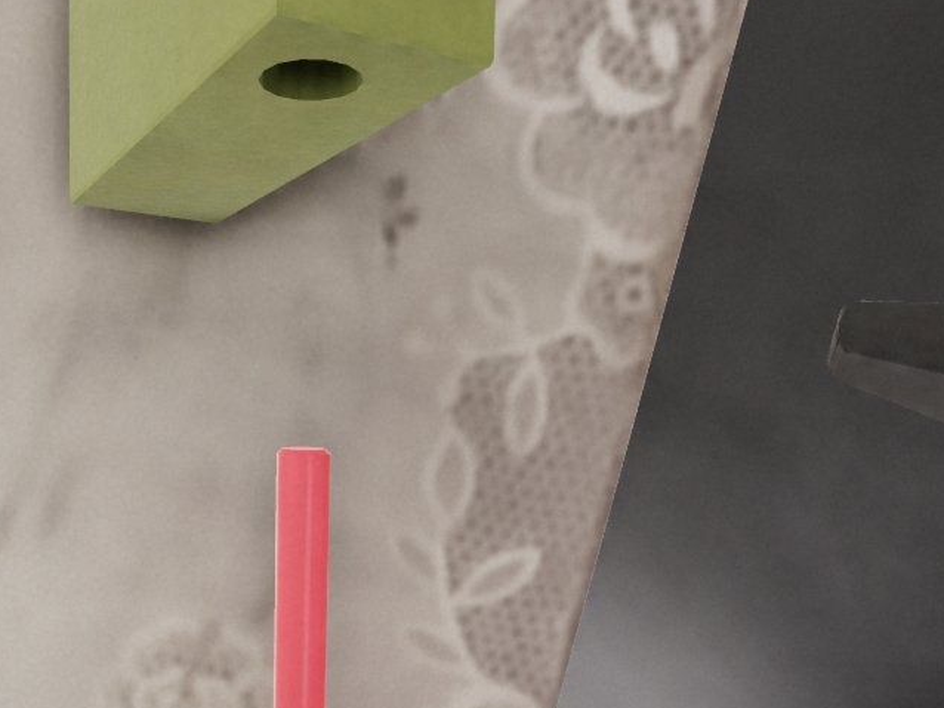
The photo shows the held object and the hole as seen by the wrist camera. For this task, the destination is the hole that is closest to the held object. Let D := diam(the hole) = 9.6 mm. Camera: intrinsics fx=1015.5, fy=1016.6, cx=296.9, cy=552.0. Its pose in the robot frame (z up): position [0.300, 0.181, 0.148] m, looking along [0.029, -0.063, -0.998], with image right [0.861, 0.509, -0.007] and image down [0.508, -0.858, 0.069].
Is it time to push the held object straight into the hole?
No. Swing the held object's rear end 6° towards the camera, pivoting on its leading end. Move the held object 3.4 mm away from the camera. Then slide it straight in.

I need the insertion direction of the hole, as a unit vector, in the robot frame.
[-0.50, 0.87, 0.00]

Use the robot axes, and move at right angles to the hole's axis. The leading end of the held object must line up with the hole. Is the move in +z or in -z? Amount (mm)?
-z, 3.4 mm

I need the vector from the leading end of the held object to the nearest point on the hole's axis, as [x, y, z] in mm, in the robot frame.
[0.2, 0.1, -3.4]
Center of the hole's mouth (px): (310, 80)
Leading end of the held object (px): (303, 448)
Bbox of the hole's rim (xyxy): [259, 59, 362, 100]
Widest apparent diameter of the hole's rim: 104 px
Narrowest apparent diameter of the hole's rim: 41 px
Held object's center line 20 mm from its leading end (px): (300, 661)
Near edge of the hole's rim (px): (311, 59)
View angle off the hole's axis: 69°
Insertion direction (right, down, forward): [0.01, -1.00, -0.07]
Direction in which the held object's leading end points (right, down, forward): [0.01, -0.99, -0.17]
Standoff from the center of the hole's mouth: 33.6 mm
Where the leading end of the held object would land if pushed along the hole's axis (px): (308, 65)
